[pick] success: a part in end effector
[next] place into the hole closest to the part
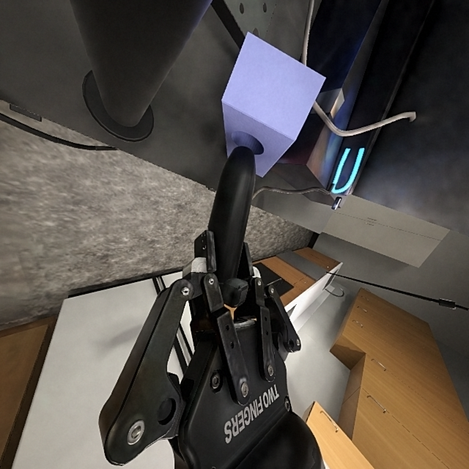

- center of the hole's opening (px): [247, 144]
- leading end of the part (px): [243, 153]
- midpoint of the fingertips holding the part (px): [222, 240]
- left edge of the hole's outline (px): [231, 134]
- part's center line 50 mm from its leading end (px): [234, 195]
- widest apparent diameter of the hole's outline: 37 px
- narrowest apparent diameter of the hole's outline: 17 px
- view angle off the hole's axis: 67°
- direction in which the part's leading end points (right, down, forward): [0.21, -0.97, 0.13]
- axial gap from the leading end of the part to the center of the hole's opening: 8.7 mm
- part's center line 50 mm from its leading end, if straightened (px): [225, 195]

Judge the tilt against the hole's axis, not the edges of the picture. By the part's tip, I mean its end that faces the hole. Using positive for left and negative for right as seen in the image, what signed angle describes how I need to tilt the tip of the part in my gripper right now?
-10°

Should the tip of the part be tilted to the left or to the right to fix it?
The tip should be tilted to the right.

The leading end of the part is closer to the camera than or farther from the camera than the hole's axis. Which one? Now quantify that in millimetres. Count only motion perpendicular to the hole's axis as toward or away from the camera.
Hard to tell from this view: somewhere between 3.0 mm closer and 7.0 mm farther. I'd look again from closer, or from another side.

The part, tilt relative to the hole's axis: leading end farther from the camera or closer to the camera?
farther

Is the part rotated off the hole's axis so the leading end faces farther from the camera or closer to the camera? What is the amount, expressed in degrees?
farther, 19°
